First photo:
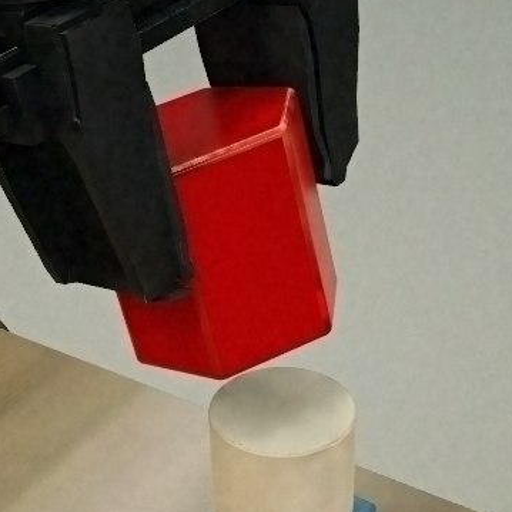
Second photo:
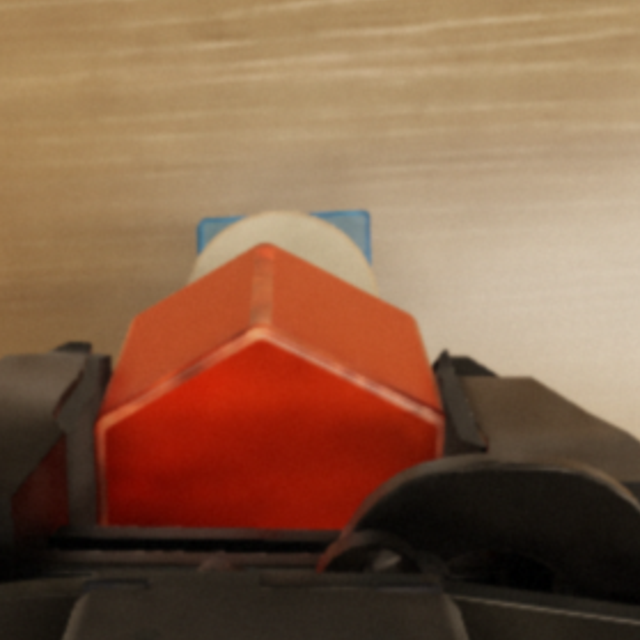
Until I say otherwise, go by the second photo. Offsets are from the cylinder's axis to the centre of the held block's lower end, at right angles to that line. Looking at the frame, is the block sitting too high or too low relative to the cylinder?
Too low

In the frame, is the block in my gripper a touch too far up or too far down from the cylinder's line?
down

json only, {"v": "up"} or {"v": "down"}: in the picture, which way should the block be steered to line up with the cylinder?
{"v": "up"}

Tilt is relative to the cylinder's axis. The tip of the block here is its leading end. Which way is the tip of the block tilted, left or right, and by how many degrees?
Left, 2.3 degrees

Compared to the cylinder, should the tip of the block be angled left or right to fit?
Right.

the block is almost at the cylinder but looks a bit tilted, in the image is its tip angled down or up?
its tip is angled up.

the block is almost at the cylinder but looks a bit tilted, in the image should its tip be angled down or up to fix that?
its tip should be angled down.
